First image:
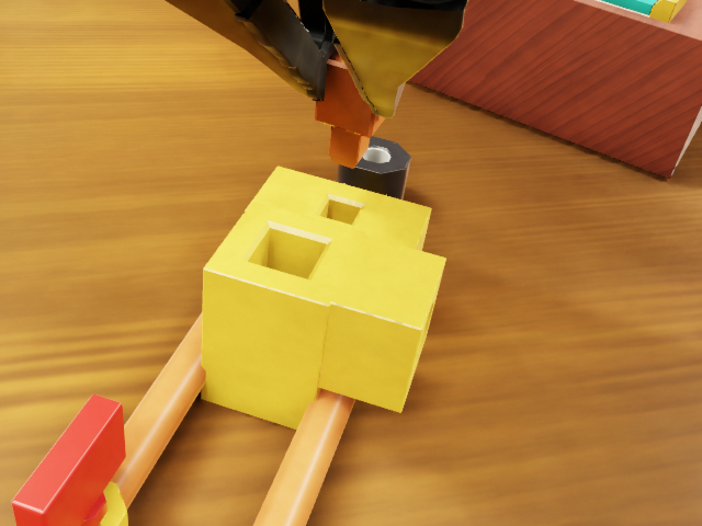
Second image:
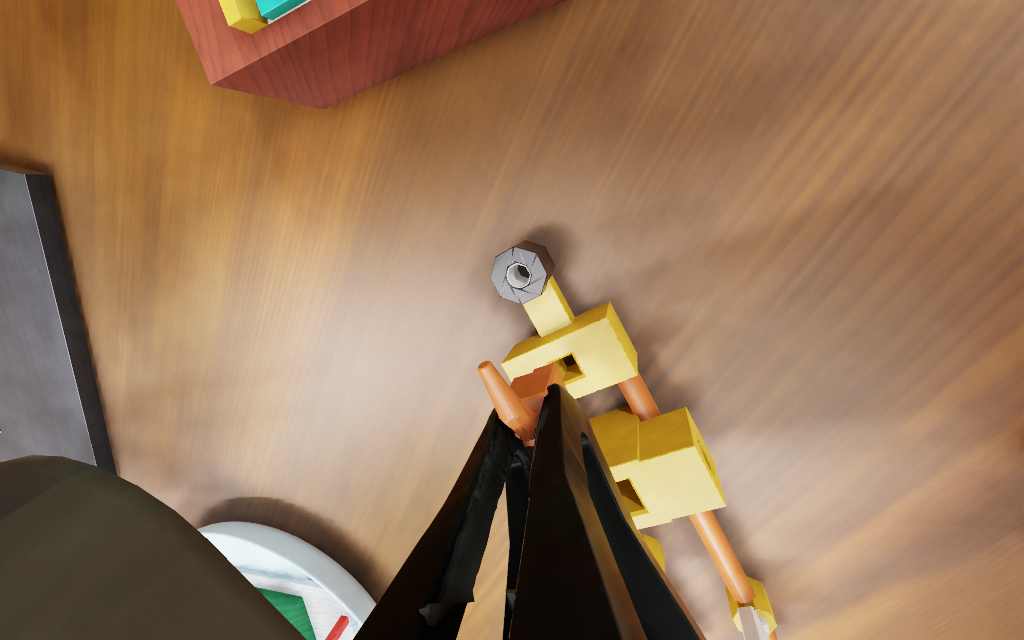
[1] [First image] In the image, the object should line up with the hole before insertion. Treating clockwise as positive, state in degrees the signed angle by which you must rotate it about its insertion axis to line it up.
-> -5°

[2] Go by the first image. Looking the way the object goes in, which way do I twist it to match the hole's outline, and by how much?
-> Counterclockwise, 5°

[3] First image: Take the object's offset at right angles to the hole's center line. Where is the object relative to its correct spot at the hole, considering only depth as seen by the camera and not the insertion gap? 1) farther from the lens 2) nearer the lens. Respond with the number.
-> 1

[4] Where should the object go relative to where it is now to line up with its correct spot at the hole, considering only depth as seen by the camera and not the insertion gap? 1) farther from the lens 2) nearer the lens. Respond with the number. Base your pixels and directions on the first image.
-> 2

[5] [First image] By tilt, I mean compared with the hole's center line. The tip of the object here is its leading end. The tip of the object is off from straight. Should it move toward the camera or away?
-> toward
